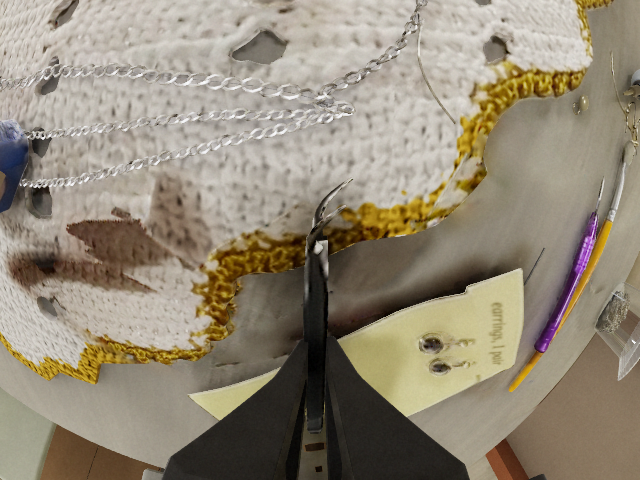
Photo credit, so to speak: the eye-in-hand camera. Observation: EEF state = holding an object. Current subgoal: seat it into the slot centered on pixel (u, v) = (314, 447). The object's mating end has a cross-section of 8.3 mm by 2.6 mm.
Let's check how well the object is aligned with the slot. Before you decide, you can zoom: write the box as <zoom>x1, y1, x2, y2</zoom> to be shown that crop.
<zoom>280, 370, 380, 470</zoom>
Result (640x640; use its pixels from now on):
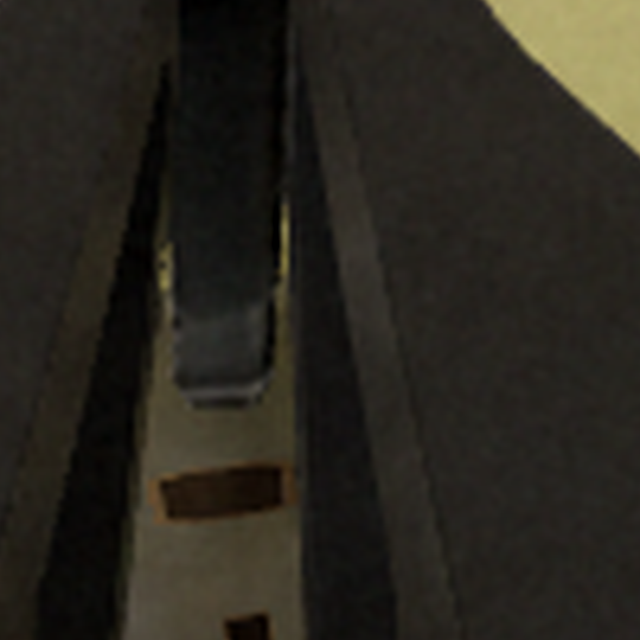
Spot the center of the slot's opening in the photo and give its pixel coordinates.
(222, 492)
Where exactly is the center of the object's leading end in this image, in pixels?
(221, 399)
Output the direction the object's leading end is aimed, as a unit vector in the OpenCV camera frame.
[-0.02, 0.95, 0.32]
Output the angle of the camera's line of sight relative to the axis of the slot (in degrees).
25°
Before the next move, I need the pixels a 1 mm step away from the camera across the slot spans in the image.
10.1
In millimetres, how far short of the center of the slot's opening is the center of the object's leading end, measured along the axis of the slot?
5.4 mm
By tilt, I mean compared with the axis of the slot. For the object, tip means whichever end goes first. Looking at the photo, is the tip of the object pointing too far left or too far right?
It's pointing too far left.
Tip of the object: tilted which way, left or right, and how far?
5° to the left
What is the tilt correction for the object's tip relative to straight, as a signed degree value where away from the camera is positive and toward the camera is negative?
+4°
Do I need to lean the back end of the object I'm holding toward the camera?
Yes.
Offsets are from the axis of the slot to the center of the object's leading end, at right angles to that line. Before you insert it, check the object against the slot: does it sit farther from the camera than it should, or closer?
Farther
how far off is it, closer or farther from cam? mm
farther, 6.6 mm
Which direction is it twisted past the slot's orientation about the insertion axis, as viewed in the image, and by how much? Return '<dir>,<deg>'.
clockwise,8
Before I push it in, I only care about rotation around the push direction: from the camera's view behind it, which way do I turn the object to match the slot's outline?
Counterclockwise
